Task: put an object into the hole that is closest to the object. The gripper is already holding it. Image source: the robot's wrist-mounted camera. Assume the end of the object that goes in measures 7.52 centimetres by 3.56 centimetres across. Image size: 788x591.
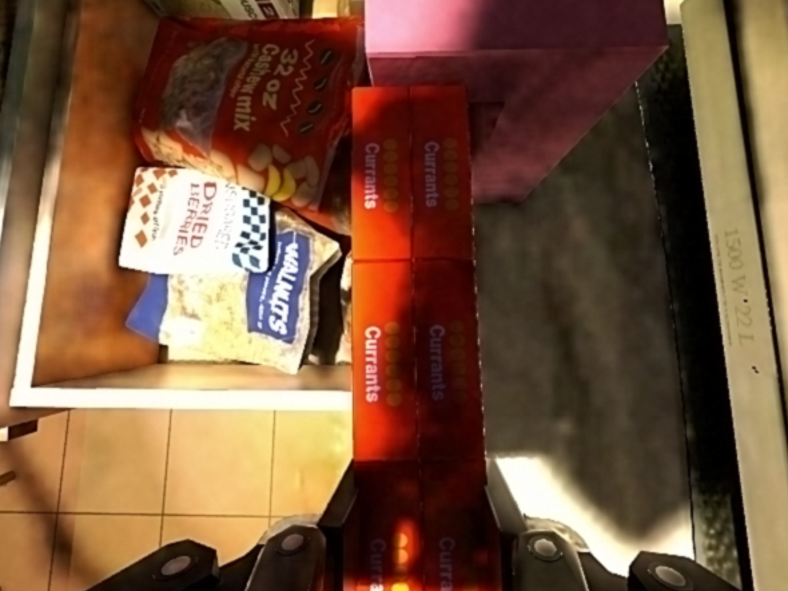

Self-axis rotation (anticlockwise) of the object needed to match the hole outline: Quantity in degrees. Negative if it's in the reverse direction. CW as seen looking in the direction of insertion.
0

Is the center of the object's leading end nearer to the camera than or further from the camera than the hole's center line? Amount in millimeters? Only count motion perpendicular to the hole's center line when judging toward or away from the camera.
nearer, 13.8 mm

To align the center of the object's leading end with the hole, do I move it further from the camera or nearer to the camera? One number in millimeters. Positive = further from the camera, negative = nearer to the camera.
+13.8

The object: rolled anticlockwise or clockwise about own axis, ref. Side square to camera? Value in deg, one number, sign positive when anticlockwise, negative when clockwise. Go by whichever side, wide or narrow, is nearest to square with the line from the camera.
+1

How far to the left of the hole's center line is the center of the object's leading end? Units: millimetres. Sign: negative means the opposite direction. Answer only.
+13.4

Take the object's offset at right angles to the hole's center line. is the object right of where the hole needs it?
no
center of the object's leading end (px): [412, 145]
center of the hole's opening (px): [443, 154]
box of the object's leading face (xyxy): [351, 83, 467, 181]
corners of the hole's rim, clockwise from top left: [398, 103], [505, 101], [470, 184], [406, 186]
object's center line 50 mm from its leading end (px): [415, 264]
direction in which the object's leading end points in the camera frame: [-0.03, -0.99, 0.12]
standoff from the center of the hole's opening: 2.2 mm
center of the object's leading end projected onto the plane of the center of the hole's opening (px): [412, 140]
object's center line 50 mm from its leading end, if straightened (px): [415, 264]
